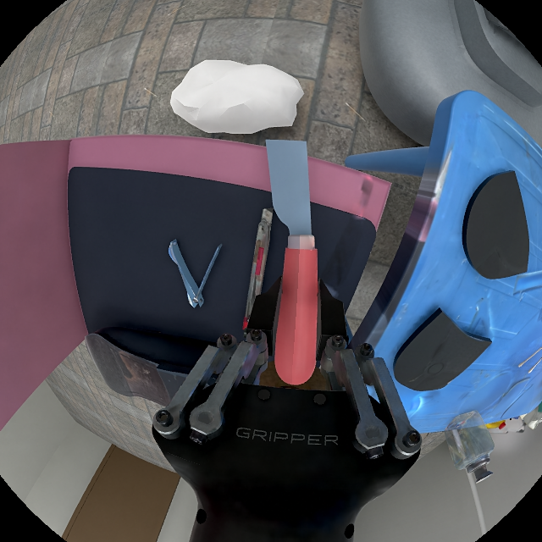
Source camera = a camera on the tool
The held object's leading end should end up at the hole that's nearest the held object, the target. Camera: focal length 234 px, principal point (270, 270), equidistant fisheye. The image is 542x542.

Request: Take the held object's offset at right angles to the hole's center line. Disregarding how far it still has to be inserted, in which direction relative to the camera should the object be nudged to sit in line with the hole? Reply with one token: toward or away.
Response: toward
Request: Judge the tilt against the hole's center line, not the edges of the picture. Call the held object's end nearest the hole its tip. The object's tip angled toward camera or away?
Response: toward
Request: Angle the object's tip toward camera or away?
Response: away
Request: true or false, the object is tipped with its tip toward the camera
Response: true
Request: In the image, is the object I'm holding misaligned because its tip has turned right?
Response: Yes
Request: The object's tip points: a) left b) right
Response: b
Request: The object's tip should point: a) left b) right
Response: a
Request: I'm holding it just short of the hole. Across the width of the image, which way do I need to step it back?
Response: To the right.
